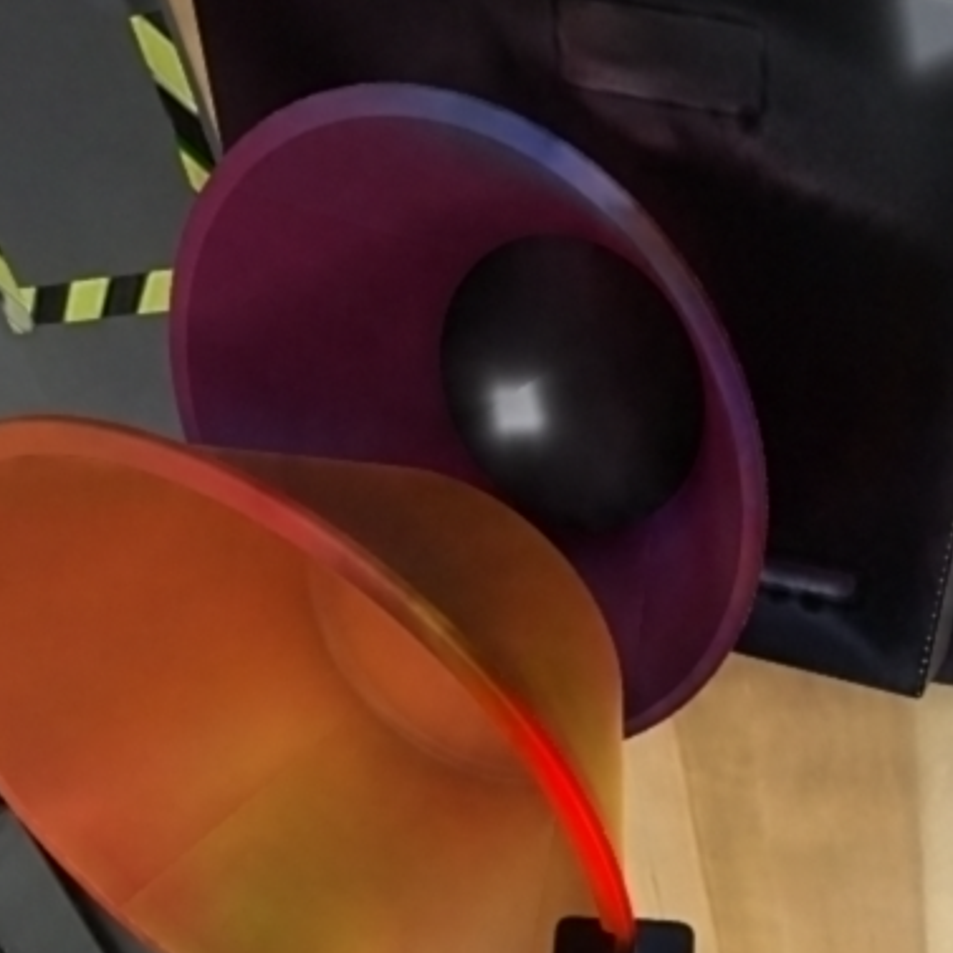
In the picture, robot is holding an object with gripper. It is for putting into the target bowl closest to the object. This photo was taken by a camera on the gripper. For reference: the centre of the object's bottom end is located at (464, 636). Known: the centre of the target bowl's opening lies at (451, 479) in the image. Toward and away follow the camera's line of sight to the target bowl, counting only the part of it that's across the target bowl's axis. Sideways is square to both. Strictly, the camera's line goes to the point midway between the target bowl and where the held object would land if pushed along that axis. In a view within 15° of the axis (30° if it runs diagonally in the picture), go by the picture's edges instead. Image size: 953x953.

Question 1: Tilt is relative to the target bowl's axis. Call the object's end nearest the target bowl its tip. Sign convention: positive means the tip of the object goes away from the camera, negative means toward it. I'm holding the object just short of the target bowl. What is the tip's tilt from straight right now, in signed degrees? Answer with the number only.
-5

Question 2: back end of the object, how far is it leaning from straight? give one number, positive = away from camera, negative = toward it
+5°
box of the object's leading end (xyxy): [313, 465, 624, 776]
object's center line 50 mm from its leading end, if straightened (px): (300, 802)
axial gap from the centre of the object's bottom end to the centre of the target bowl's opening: 23 mm
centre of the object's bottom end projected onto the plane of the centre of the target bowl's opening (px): (521, 579)
